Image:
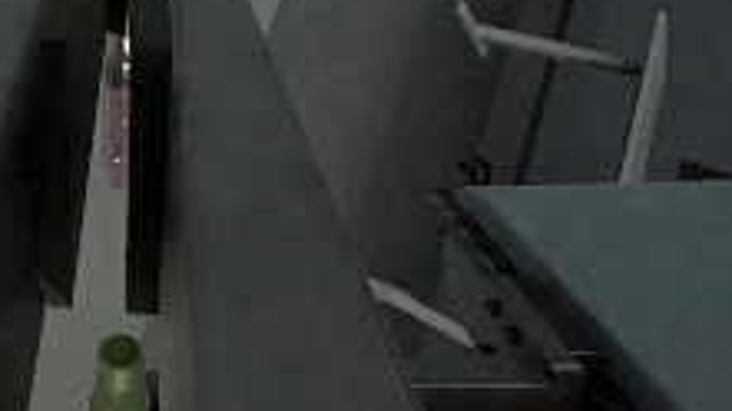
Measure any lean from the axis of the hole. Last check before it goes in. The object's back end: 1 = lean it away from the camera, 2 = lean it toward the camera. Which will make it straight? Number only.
1

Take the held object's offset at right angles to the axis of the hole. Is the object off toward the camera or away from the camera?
away from the camera

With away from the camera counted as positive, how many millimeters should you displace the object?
-1.6 mm
